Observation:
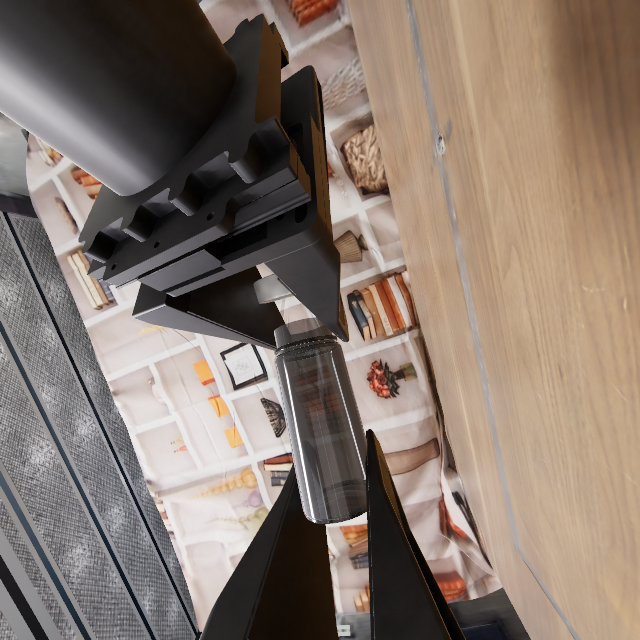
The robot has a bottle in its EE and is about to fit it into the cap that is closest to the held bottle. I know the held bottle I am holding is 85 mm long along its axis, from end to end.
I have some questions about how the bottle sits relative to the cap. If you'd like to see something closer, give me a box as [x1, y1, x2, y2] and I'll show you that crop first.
[90, 230, 460, 600]
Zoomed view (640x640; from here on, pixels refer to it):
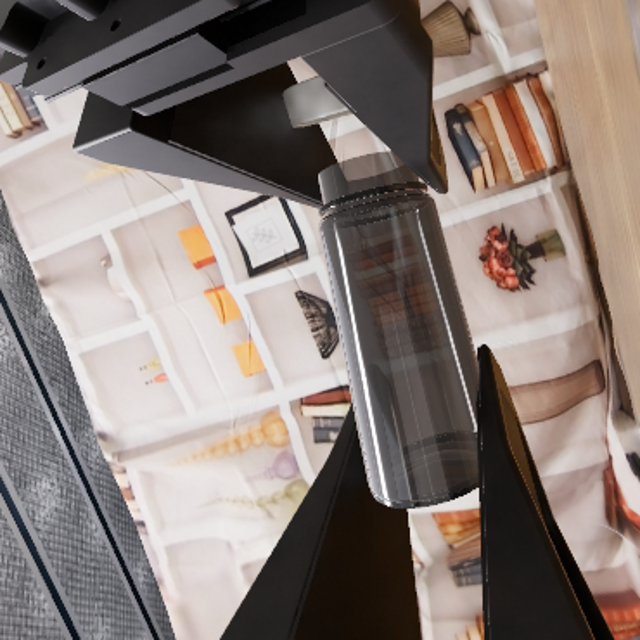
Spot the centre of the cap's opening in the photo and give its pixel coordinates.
(349, 112)
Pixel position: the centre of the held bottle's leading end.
(366, 167)
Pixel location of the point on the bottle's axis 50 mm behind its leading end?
(404, 333)
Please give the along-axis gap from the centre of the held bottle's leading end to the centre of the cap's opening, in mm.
17.8 mm
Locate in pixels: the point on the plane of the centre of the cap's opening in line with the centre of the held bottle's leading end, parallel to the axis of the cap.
(349, 112)
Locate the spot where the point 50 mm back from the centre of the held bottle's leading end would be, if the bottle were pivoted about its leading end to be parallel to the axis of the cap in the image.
(410, 315)
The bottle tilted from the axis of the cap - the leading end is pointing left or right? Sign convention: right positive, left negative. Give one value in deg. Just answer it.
3
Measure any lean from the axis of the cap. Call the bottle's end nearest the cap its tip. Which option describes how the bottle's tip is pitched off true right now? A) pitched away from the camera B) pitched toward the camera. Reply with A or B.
A
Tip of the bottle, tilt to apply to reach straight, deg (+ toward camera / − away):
18°
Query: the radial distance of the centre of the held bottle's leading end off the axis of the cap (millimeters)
0.7 mm
